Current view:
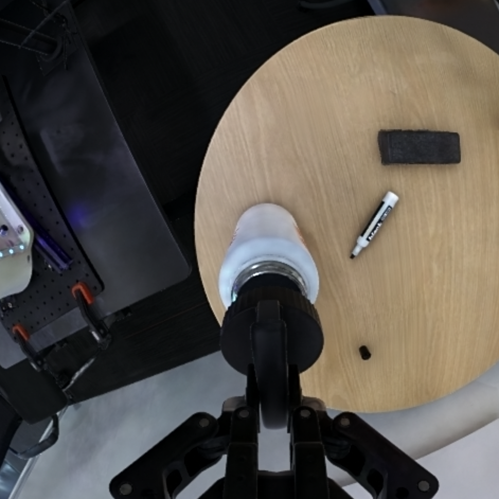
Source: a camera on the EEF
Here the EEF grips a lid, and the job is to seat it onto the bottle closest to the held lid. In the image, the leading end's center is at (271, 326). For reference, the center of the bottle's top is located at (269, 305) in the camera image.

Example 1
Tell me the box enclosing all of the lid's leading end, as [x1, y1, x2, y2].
[223, 285, 319, 360]

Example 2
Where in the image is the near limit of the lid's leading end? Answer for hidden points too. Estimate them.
(269, 284)

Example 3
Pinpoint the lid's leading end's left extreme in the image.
(223, 327)

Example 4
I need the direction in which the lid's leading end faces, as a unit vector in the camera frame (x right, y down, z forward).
[-0.01, -0.55, 0.83]

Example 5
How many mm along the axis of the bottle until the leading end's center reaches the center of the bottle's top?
30.8 mm

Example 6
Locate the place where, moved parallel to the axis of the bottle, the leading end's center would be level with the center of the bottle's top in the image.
(270, 305)

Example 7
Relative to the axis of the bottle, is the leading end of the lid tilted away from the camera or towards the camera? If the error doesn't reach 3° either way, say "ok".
towards

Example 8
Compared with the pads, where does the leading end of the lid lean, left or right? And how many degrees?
1° left
